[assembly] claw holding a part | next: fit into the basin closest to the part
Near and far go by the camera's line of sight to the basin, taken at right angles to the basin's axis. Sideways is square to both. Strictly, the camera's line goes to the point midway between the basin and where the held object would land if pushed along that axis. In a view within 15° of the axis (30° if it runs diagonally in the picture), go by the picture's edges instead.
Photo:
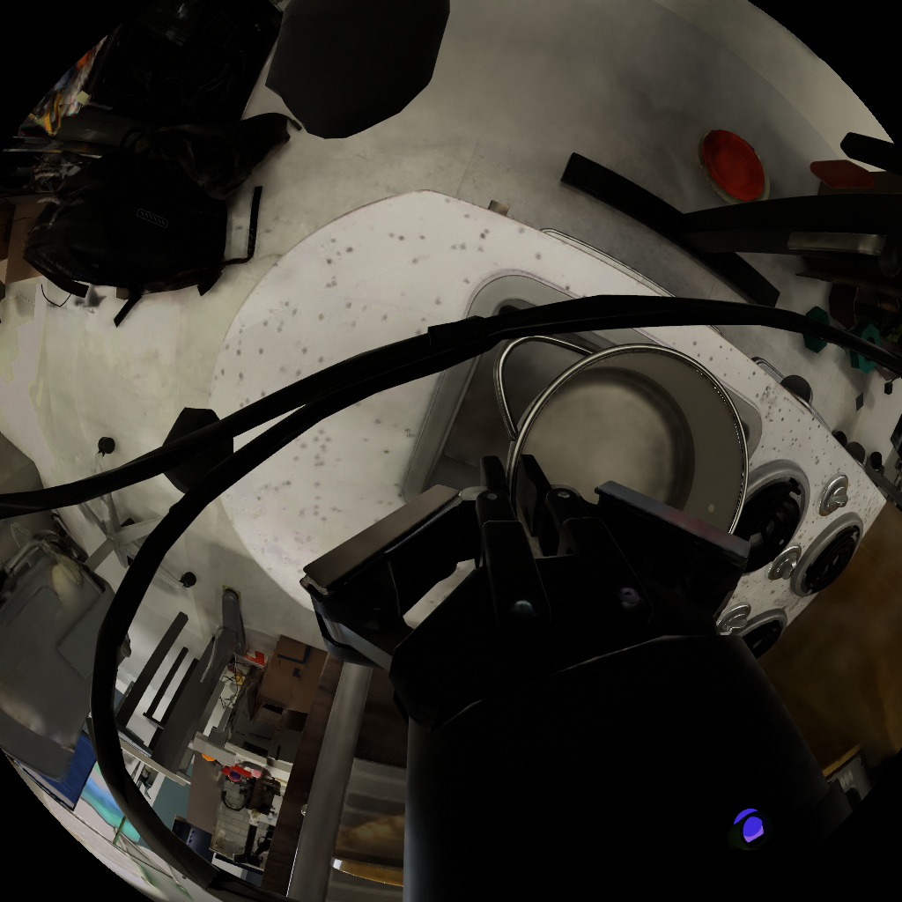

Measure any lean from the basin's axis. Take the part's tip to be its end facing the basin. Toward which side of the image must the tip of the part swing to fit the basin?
Right
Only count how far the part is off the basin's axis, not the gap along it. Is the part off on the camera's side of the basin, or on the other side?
the camera's side
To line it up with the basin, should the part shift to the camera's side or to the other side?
the other side
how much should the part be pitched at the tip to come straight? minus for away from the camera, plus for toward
+15°
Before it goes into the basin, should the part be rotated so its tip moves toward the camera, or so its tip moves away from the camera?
It should be rotated so its tip moves toward the camera.
